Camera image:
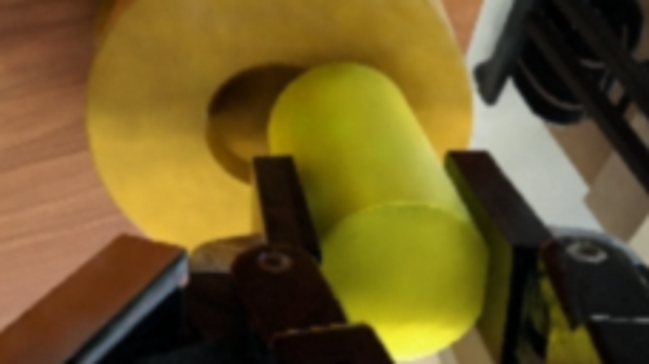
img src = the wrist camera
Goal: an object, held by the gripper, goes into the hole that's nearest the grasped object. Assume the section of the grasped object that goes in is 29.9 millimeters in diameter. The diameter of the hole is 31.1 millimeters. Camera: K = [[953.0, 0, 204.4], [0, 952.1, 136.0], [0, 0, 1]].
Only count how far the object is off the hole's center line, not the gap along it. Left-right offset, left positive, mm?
-13 mm

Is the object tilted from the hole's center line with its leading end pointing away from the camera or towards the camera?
Away

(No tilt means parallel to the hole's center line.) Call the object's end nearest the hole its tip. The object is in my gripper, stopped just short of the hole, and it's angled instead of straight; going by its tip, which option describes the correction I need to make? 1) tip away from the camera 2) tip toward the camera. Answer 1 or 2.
2

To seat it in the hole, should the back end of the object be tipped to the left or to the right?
left
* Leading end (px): (338, 127)
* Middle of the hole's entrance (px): (275, 128)
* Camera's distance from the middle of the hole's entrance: 20.5 cm
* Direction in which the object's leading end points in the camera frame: [-0.02, -0.43, 0.90]
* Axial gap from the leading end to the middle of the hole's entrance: 2 mm
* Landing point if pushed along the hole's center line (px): (338, 123)
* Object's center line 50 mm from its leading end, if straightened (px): (354, 273)
